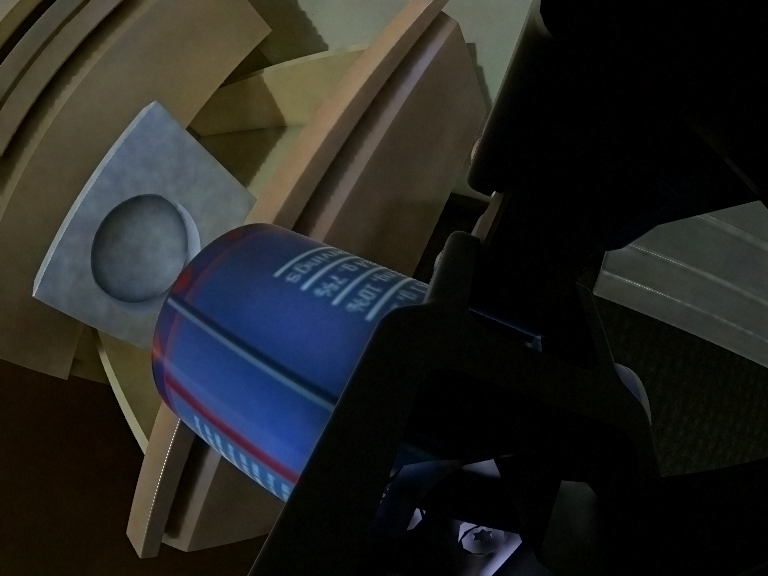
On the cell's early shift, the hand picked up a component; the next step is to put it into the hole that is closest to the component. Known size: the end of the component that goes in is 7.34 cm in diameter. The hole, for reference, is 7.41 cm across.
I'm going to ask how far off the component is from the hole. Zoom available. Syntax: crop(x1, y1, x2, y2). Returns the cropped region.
crop(0, 160, 400, 560)
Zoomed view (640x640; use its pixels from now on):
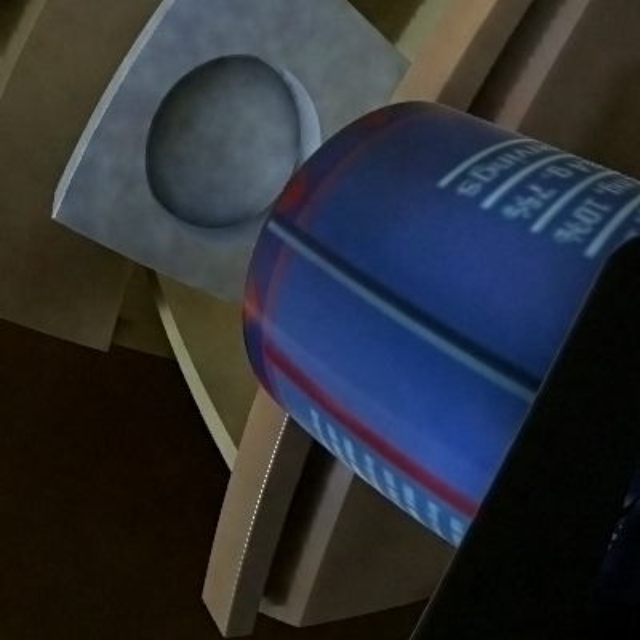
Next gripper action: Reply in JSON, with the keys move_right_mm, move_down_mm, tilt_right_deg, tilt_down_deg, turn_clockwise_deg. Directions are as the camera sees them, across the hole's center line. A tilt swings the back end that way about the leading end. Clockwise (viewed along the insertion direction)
{"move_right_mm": -0.7, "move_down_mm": 0.3, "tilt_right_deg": -10, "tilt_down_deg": -11, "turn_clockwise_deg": 0}
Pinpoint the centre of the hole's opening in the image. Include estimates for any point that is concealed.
(236,154)
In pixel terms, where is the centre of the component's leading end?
(384,267)
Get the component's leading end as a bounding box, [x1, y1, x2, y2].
[240, 100, 486, 412]
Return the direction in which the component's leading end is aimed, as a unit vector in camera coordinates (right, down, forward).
[-0.88, -0.37, 0.29]
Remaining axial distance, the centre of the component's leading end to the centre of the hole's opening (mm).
113 mm
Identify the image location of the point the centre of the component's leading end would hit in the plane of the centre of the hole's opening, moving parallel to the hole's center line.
(238,153)
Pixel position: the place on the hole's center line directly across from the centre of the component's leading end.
(381,270)
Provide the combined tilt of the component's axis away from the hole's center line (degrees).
14.7
